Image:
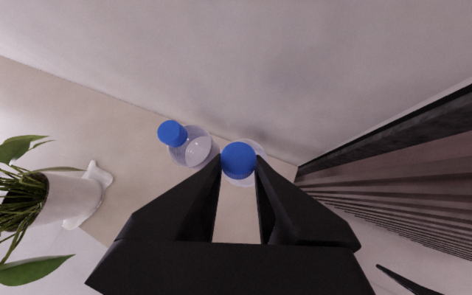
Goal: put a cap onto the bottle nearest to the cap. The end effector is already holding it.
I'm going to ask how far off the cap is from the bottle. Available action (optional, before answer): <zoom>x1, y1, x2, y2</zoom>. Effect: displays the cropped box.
<zoom>180, 120, 280, 220</zoom>
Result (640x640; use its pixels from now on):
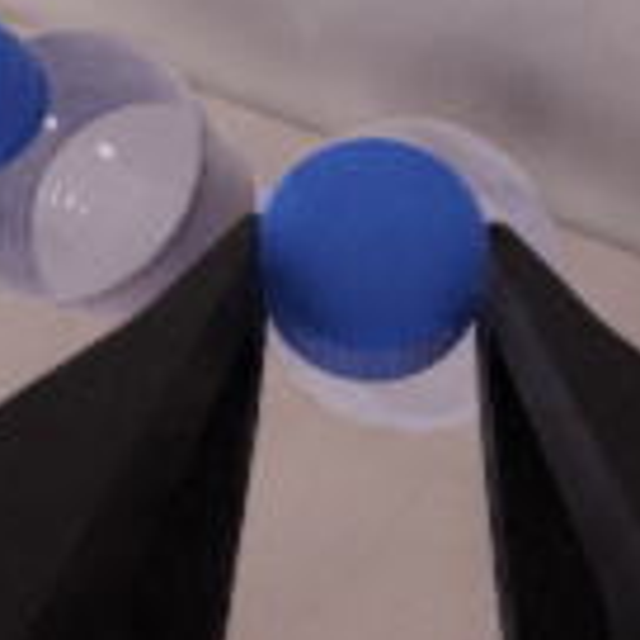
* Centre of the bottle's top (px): [377, 208]
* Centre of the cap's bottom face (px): [371, 273]
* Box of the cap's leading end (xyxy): [262, 176, 481, 383]
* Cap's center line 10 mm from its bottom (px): [372, 243]
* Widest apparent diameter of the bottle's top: 161 px
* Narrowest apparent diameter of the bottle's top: 154 px
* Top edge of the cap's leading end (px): [371, 176]
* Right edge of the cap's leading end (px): [481, 276]
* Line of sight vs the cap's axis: 21.7 degrees
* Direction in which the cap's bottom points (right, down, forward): [0.00, 0.47, 0.88]
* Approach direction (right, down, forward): [0.13, 0.28, 0.95]
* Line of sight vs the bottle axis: 15.3 degrees
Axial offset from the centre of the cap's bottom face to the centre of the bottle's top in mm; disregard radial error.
Can't tell exactly from this far: about 10 to 25 mm. A closer look would help.
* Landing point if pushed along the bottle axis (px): [385, 294]
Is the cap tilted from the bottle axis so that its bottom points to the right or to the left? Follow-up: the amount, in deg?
7.1 degrees left
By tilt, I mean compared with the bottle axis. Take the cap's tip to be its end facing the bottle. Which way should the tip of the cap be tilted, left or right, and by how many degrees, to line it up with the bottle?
Right, 7.1 degrees
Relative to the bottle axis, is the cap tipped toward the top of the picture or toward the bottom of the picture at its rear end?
Up
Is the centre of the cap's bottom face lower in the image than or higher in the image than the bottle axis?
Lower
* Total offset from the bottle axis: 13.8 mm
